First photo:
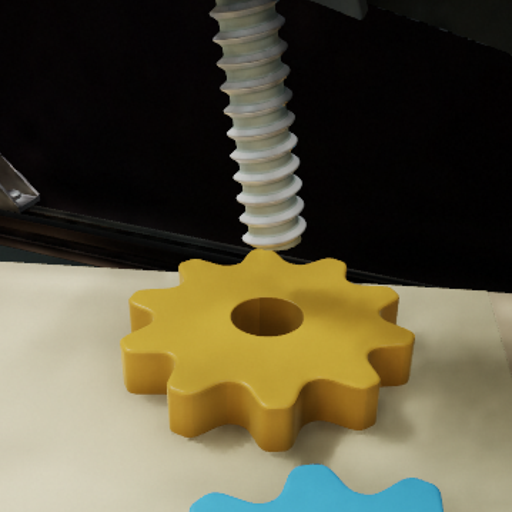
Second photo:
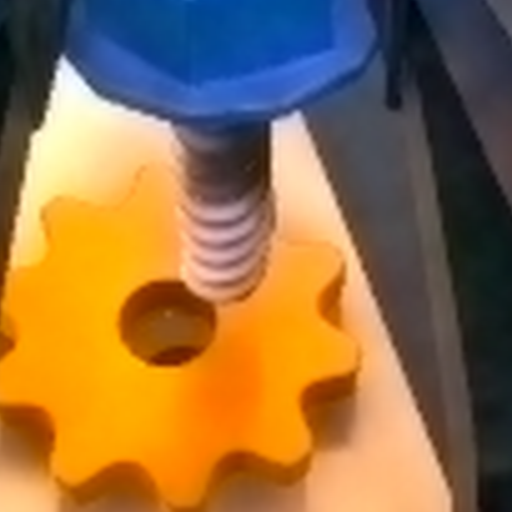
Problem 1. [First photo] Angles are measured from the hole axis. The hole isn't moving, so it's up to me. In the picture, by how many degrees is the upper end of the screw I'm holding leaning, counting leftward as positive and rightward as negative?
8°
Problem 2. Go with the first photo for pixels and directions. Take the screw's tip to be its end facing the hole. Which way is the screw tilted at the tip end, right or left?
Right
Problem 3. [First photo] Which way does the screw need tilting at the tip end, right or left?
Left
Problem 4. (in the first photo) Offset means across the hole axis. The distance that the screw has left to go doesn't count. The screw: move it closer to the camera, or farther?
Closer
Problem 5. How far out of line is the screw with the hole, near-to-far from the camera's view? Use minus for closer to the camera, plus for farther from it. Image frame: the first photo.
+8.5 mm
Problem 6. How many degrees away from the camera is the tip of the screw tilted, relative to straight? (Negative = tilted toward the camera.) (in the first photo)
-3°
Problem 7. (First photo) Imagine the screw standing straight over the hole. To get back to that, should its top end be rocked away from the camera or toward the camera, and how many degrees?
Toward the camera, 3 degrees.
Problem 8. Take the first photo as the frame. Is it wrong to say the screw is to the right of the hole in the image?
No
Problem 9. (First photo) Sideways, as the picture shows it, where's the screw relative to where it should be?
Too far right
